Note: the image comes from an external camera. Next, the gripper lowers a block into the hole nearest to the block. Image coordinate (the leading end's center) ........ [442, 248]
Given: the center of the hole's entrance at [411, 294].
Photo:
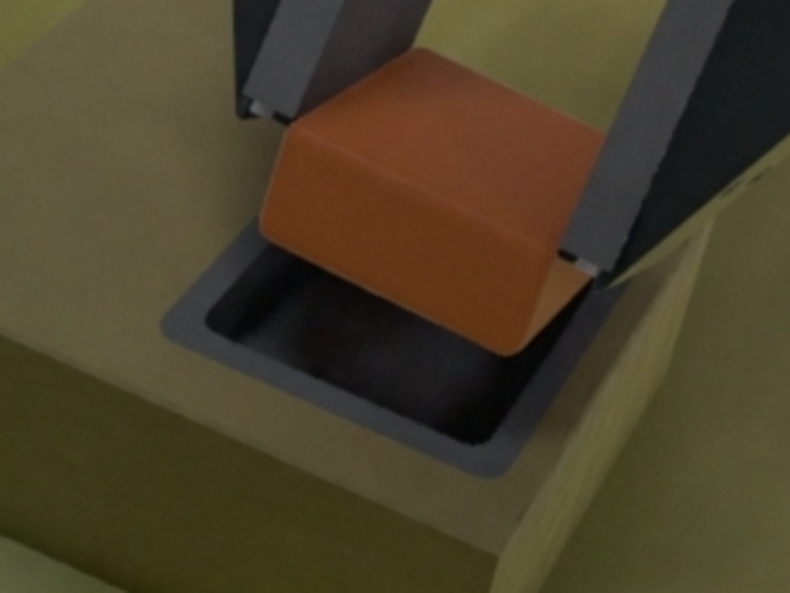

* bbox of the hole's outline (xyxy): [195, 154, 606, 452]
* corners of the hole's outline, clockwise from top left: [348, 154], [606, 266], [482, 452], [195, 325]
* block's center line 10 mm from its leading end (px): [468, 171]
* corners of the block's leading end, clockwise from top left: [248, 238], [383, 143], [616, 257], [509, 367]
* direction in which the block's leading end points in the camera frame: [-0.36, 0.85, 0.38]
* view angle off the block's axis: 60°
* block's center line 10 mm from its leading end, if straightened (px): [456, 180]
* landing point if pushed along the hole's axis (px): [432, 296]
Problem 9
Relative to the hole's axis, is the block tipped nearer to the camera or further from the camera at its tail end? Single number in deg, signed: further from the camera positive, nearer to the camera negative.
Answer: 13
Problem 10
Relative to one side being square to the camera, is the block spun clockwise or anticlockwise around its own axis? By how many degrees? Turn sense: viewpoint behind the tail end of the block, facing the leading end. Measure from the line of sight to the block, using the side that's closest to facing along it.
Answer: 17° clockwise
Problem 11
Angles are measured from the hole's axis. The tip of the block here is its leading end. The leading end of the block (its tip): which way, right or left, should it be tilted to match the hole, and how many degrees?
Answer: Right, 6°
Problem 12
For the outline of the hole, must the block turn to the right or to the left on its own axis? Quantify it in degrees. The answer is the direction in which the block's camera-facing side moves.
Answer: 2° right
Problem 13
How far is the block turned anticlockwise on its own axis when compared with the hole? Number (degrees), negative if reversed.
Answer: -2
